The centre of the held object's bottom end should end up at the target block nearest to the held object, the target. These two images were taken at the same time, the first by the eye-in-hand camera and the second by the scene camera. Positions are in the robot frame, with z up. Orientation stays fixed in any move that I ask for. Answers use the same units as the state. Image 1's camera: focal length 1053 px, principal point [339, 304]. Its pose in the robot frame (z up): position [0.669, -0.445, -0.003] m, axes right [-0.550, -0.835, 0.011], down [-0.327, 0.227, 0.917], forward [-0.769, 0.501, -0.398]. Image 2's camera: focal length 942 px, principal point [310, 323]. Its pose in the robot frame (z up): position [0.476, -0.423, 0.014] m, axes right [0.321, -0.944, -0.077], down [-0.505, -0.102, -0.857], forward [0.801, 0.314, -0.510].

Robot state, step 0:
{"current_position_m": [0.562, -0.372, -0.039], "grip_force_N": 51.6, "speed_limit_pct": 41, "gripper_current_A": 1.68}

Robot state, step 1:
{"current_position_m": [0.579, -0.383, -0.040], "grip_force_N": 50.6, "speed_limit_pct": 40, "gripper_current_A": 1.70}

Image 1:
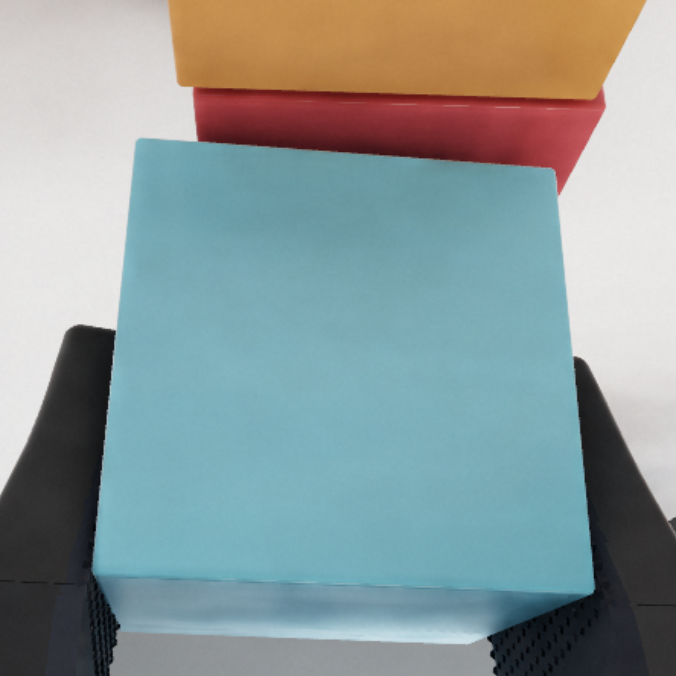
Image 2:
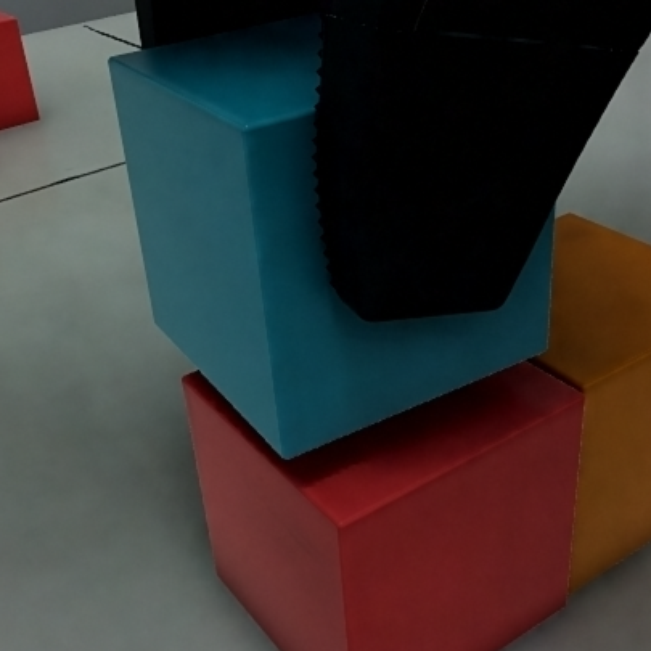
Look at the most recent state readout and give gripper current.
1.70 A
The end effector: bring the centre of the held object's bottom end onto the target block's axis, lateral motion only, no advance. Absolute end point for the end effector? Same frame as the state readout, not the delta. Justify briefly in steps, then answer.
Now at [0.579, -0.383, -0.040]
Move by [-0.003, -0.006, 0.000]
x: 0.579 - 0.003 = 0.576
y: -0.383 - 0.006 = -0.389
z: -0.040 + 0.000 = -0.040
So: [0.576, -0.389, -0.040]
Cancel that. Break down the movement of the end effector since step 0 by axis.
[0.017, -0.011, -0.001]
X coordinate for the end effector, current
0.579 m
